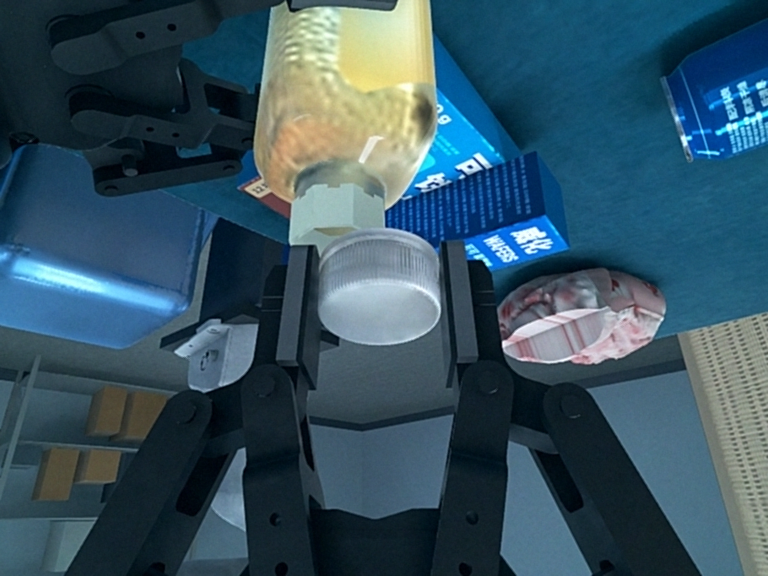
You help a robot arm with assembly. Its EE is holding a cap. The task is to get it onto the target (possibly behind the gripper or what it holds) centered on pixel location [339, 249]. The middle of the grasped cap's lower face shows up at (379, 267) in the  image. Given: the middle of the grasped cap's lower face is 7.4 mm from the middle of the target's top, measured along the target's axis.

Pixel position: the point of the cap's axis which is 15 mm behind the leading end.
(379, 308)
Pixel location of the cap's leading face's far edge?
(377, 300)
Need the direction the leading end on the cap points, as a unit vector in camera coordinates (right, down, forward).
[-0.01, -0.82, 0.58]
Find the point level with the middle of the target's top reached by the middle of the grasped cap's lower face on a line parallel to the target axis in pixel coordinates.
(379, 246)
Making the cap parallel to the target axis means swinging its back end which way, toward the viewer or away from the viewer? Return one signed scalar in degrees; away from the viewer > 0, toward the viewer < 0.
10
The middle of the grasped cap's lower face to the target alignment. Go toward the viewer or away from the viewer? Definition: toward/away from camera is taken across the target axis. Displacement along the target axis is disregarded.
away
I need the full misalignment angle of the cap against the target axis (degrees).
10°
